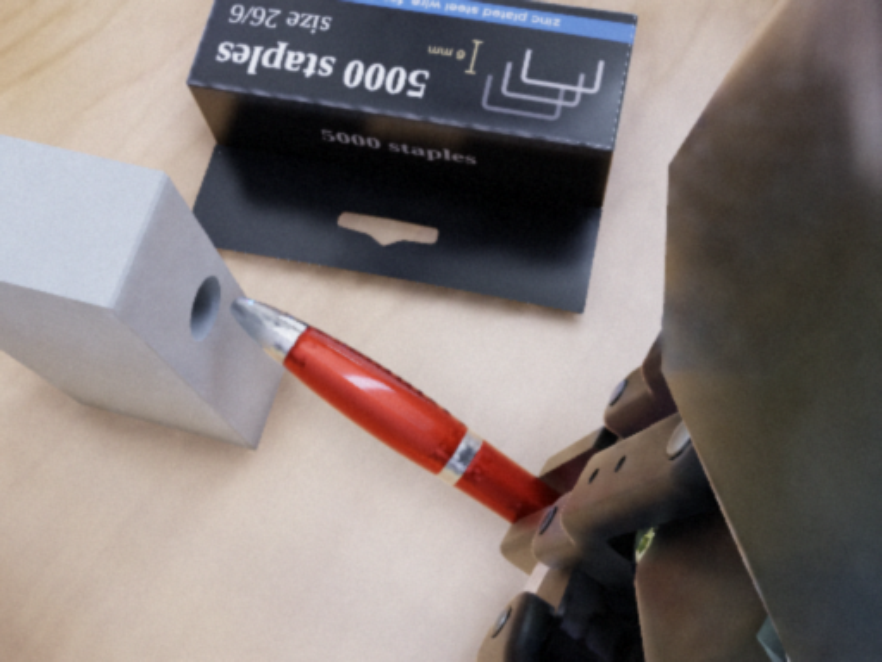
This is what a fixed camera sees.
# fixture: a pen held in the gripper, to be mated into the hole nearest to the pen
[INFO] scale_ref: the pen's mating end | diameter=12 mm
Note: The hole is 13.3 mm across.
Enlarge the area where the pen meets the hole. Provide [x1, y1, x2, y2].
[110, 180, 390, 460]
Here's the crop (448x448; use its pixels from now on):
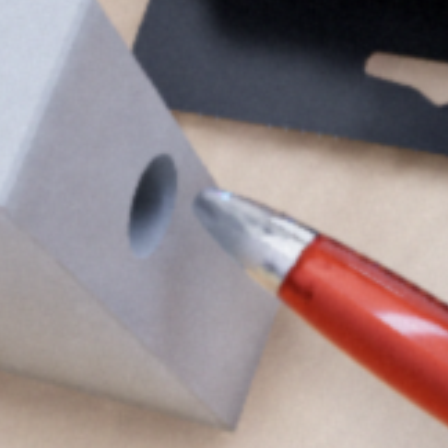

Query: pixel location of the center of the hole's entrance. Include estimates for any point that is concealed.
(153, 205)

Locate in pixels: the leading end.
(198, 197)

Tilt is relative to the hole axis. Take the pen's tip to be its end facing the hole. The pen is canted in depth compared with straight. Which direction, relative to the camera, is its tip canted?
Toward the camera

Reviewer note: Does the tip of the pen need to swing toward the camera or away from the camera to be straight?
The tip needs to swing 10° away from the camera.

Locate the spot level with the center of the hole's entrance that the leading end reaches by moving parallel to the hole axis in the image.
(175, 191)

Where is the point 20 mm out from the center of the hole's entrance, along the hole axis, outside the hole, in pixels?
(308, 244)

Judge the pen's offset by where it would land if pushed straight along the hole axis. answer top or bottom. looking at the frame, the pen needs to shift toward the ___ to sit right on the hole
bottom

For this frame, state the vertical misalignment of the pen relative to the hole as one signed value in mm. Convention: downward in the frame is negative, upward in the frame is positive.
+2.4 mm

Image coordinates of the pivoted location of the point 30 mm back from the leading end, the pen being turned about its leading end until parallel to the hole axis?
(427, 253)

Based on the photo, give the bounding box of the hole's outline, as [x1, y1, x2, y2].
[128, 153, 177, 257]

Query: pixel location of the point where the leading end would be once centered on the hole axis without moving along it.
(176, 211)

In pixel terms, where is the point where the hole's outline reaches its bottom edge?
(139, 259)

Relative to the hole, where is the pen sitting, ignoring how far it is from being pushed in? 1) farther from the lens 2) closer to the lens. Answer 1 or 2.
1

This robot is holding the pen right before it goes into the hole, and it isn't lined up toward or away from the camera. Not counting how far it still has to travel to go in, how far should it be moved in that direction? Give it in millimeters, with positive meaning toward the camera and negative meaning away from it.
+5.8 mm

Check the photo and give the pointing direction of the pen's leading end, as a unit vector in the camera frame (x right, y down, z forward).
[-0.83, -0.56, -0.01]
